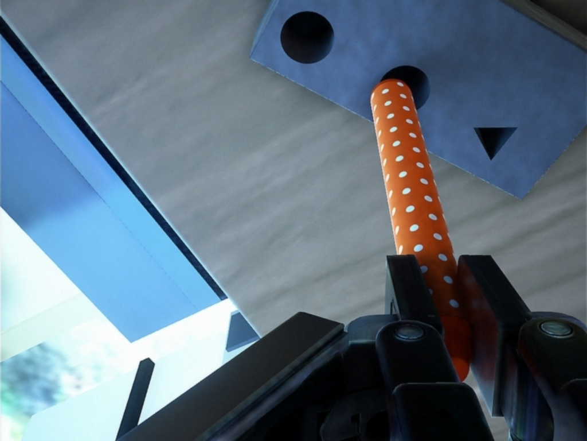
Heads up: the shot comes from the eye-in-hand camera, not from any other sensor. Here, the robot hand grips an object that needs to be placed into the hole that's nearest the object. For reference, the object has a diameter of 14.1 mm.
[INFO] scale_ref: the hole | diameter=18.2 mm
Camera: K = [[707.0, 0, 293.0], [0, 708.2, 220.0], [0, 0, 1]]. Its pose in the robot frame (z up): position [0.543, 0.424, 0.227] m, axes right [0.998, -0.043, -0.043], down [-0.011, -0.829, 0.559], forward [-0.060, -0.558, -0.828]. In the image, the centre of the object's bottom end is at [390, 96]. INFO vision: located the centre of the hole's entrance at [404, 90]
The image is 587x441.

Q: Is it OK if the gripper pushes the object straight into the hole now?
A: No. Tilt the object's back end 7° towards the camera, pivoting on its leading end. Move the object 4.9 mm right and 1.8 mm away from the camera. Then push it straight in.
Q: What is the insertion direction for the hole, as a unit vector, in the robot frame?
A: [0.00, 0.00, -1.00]
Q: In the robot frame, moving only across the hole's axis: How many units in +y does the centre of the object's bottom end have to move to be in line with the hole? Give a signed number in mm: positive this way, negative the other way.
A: -0.8
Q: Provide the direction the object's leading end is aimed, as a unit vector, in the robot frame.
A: [-0.05, 0.11, -0.99]
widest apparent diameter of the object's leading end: 41 px
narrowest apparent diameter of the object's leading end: 35 px
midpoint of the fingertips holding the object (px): [434, 289]
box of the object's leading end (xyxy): [370, 78, 410, 113]
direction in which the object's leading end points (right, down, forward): [-0.01, -0.65, 0.76]
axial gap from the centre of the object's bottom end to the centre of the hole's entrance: 6.4 mm
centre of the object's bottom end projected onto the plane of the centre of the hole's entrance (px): [389, 88]
